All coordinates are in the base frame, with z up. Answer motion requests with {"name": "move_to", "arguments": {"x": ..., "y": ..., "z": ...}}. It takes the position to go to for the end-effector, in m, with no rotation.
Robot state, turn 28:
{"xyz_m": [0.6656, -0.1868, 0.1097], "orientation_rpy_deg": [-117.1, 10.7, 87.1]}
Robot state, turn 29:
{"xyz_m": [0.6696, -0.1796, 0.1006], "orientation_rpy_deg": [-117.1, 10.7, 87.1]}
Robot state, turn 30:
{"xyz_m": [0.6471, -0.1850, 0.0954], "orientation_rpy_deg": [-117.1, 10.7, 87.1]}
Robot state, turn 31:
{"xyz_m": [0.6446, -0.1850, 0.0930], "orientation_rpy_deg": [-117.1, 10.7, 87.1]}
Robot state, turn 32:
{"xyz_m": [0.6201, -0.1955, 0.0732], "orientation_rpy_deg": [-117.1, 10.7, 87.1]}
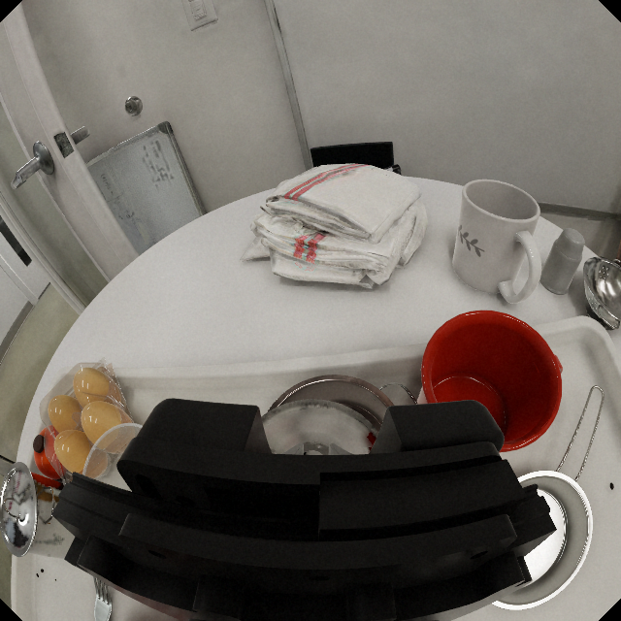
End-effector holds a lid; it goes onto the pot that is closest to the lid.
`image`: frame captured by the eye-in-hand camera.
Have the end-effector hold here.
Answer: {"name": "move_to", "arguments": {"x": 0.6201, "y": -0.1955, "z": 0.0732}}
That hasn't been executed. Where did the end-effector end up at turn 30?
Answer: [0.6471, -0.1850, 0.0954]
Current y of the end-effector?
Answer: -0.1955
